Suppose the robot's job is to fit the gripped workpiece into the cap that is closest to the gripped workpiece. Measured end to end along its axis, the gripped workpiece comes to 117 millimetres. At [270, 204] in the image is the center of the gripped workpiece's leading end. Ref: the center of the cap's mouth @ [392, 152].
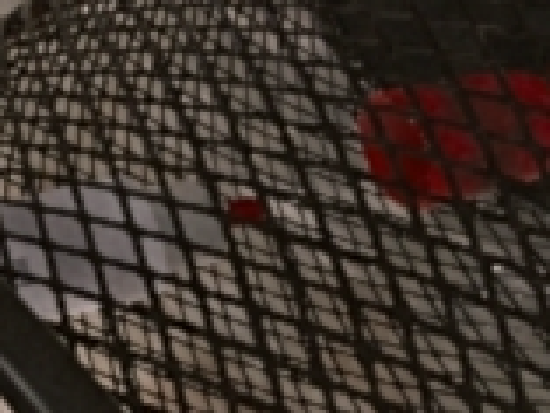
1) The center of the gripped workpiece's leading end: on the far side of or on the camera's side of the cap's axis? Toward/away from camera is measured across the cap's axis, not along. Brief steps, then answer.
Leading end at [270, 204], cap at [392, 152]
Gap along the axis ≈ 15.8 mm
Pushed straight in, it lands at [422, 172]
Its miss has a component of 21.0 px towards the camera
Scale that way ≈ 4.79 px/mm
Offset = 21.0 / 4.79 = 4.4 mm
Final answer: Camera's side

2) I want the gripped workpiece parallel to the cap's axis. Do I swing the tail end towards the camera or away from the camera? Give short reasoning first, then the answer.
Leading end at [270, 204]
20 mm back along its center line: [93, 244]
If it were straight, that would be at [87, 244]
The difference has a component of 4.0 px towards the camera
At about 1.6 px/mm, that's 4.0 / 1.6 = 2.5 mm
Its tail end leans asin(2.5 / 20) = 7° that way, so its leading end points away from the camera
Final answer: Away

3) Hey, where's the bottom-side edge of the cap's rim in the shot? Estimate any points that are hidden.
[412, 206]

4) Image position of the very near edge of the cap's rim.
[422, 145]

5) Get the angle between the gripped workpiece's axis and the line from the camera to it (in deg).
63°

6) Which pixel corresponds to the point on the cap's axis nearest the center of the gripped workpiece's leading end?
[248, 184]
